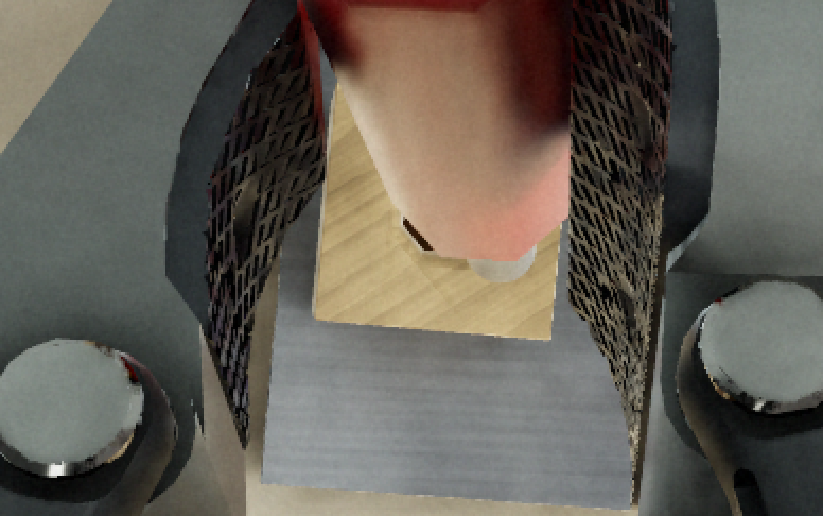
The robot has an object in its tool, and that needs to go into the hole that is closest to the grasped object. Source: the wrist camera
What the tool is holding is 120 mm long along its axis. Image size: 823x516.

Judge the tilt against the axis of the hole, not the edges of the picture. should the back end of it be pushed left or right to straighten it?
right
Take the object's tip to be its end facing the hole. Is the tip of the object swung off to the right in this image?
Yes.
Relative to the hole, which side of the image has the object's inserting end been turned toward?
Right
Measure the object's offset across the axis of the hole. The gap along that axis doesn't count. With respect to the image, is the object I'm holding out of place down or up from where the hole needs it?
down
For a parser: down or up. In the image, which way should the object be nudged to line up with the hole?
up
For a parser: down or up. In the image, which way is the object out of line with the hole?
down
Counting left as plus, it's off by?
-6 mm
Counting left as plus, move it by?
6 mm
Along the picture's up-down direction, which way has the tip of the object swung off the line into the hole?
Downward
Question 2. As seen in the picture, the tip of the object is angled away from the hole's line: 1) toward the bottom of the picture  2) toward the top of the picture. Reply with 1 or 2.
1
